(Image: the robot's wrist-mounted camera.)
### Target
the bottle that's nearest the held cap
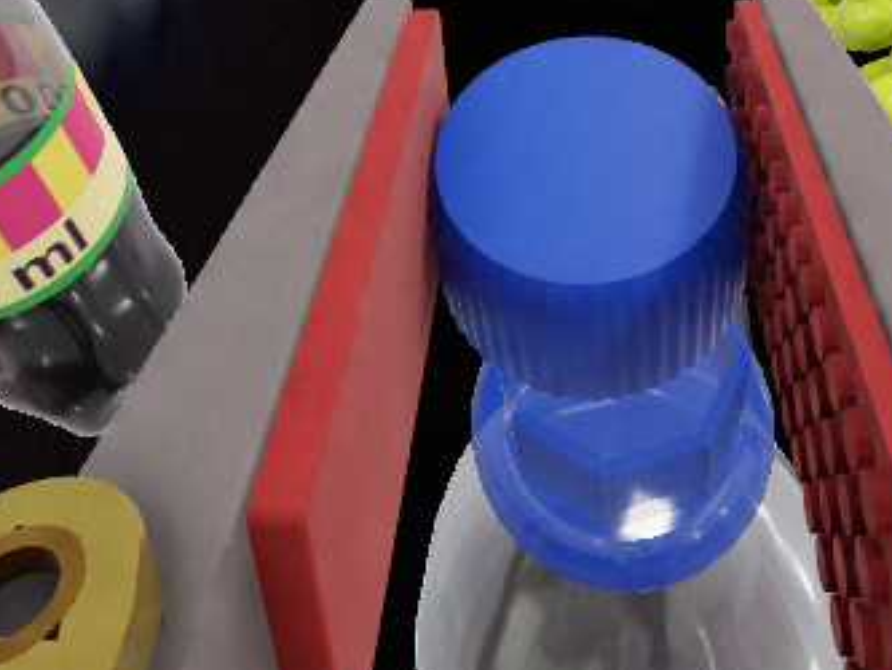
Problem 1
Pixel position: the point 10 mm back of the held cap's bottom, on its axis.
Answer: (587, 186)
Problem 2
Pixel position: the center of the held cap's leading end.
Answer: (592, 247)
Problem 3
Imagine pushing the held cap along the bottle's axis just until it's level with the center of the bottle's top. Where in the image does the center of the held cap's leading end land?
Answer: (593, 264)
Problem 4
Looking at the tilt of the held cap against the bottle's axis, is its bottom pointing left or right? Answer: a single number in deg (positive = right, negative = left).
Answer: +1
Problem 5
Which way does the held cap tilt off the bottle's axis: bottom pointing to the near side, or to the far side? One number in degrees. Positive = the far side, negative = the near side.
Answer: -1
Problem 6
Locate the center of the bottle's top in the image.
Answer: (617, 337)
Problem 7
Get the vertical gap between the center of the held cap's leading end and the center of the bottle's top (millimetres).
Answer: 3.2
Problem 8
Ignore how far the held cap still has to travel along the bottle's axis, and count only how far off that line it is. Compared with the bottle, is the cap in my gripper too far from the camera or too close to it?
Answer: It's too far from the camera.
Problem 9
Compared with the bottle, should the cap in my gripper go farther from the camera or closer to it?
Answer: It should go closer to the camera.
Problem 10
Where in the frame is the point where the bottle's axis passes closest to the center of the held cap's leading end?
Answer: (617, 320)
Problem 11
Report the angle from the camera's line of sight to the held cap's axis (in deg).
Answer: 33
